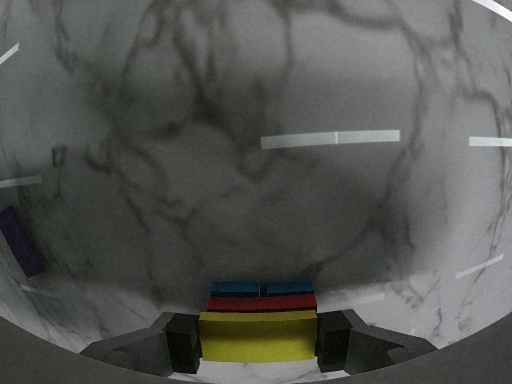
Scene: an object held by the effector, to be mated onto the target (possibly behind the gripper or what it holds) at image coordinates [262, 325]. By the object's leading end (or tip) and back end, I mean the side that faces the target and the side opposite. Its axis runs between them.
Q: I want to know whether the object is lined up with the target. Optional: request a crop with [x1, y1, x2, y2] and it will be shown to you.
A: [130, 134, 380, 384]
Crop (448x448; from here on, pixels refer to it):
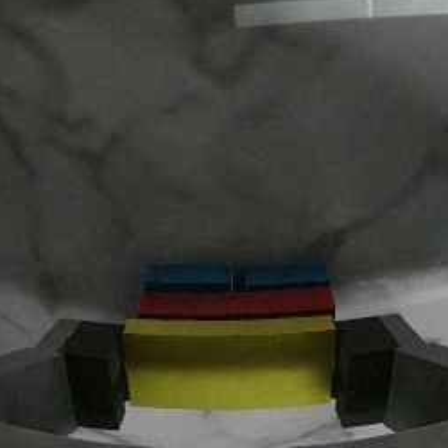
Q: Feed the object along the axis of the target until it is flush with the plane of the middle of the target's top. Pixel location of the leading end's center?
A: (229, 341)
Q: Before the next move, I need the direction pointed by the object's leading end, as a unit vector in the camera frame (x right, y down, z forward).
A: [0.01, 0.03, 1.00]
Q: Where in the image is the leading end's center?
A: (229, 358)
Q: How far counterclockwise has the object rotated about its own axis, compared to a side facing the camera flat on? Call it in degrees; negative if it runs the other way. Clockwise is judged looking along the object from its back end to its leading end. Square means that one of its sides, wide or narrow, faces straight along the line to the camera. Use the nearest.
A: +1.1
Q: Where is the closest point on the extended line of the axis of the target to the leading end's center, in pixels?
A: (237, 359)
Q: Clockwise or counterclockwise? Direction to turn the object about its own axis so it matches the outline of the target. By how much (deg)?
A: counterclockwise, 0.8°
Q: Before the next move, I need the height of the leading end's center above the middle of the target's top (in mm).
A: 5.0 mm
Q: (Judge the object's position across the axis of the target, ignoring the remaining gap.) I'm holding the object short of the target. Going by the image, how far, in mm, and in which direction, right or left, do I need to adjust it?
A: 1.7 mm, right
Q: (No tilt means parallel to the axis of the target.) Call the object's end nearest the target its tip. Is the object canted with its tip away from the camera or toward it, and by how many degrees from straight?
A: Tip away from the camera, 19.0°
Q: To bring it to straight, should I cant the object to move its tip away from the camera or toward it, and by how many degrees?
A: Tip toward the camera, 19.0°
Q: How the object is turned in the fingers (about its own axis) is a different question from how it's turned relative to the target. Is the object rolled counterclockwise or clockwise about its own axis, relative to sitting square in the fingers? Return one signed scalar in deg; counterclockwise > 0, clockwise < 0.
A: +0.2
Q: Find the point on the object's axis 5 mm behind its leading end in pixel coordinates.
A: (229, 370)
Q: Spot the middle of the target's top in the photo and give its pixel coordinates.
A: (237, 343)
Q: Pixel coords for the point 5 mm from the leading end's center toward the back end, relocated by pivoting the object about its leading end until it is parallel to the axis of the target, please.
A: (229, 375)
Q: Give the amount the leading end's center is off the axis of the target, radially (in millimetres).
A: 1.8 mm
